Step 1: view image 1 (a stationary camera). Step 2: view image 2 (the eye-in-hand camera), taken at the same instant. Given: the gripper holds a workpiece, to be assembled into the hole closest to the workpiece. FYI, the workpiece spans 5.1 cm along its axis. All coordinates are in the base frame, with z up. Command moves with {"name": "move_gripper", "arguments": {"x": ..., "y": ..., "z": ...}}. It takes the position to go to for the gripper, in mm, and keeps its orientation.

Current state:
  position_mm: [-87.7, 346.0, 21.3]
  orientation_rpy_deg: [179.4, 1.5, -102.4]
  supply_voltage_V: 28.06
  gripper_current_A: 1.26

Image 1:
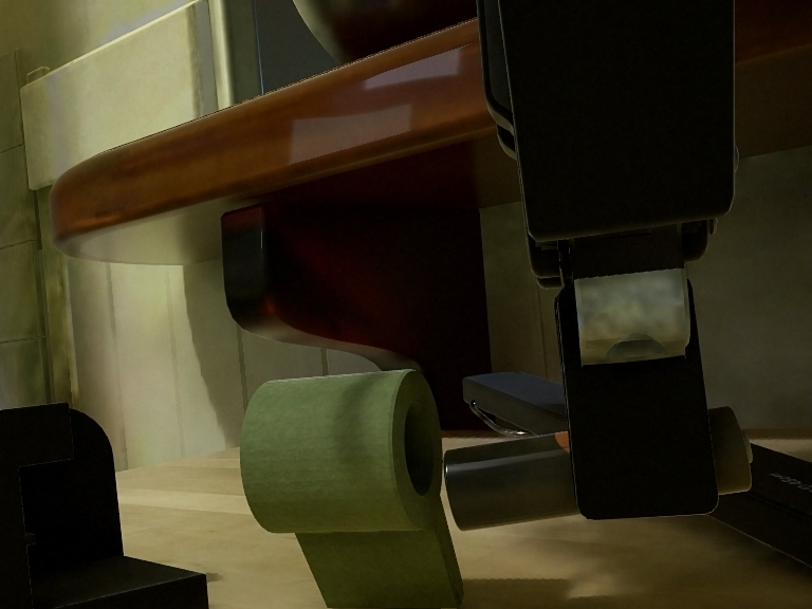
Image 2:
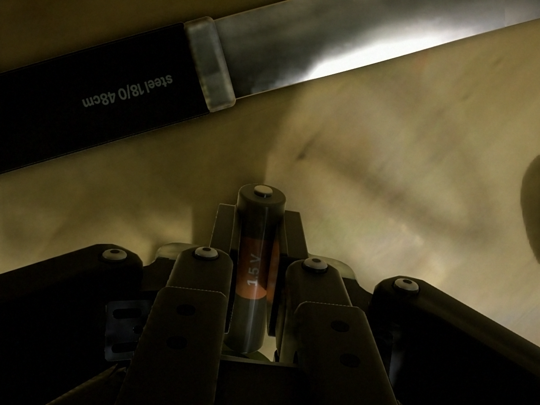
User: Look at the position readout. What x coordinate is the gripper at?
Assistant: -87.7
